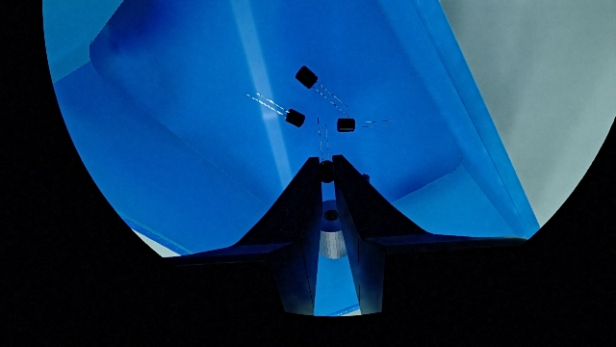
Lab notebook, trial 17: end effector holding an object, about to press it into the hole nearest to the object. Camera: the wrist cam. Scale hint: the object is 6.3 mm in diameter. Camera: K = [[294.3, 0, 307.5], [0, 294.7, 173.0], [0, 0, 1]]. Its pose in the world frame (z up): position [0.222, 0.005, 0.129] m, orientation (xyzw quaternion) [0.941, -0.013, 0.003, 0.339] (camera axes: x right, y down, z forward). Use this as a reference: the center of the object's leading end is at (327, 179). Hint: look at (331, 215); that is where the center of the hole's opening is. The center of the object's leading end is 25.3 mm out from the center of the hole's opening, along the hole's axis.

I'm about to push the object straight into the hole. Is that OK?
No. Swing the object's back end 3° towards the camera, pivoting on its leading end. Shift the object 2.2 mm away from the camera. Then guide it straight in.
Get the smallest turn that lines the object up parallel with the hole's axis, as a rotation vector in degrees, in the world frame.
[3, 0, 1]
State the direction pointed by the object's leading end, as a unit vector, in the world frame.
[0.09, -0.99, 0.05]
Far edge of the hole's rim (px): (330, 209)
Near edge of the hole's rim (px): (332, 220)
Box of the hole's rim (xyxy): [324, 209, 338, 220]
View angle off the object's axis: 52°
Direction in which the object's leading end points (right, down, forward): [0.12, 0.79, 0.60]
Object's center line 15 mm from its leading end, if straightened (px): (324, 150)
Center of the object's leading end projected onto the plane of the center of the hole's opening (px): (332, 218)
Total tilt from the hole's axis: 3°
